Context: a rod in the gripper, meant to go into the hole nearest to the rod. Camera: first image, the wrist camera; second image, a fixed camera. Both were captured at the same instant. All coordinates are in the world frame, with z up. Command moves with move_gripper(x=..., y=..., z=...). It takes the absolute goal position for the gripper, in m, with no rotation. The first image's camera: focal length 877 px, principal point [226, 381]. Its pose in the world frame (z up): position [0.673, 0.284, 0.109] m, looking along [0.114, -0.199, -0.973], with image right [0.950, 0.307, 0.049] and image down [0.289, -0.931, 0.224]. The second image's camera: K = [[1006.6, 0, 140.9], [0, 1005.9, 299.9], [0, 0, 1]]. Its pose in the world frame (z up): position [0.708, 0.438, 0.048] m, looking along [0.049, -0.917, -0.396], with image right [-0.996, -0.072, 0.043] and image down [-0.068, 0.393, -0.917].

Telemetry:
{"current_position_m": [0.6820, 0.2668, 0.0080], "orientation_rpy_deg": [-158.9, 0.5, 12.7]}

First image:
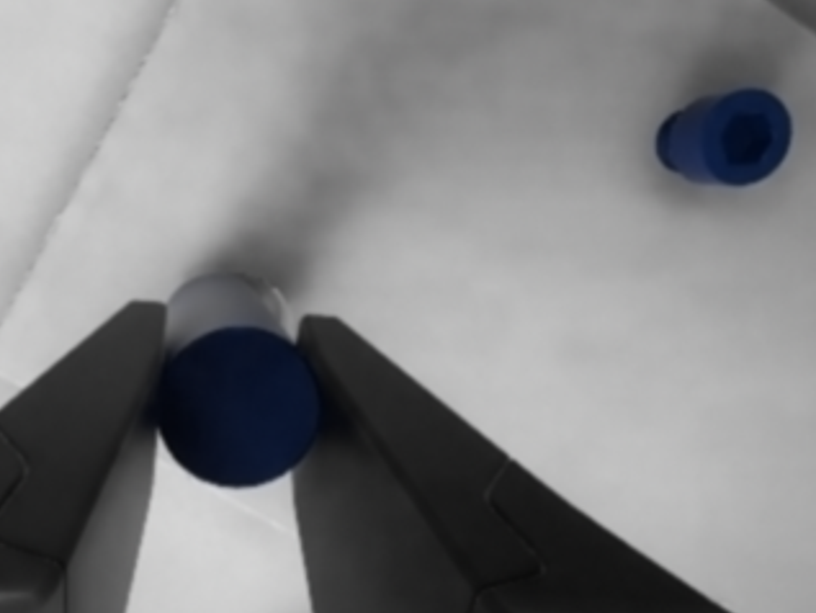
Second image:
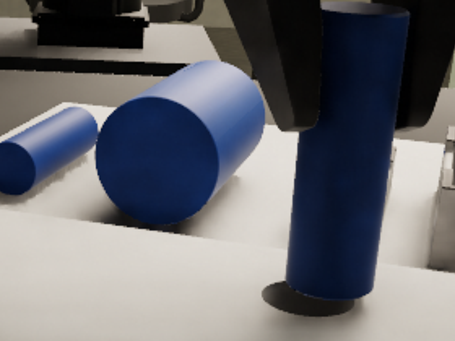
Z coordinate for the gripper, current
0.0080
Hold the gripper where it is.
move_gripper(x=0.6820, y=0.2668, z=0.0080)
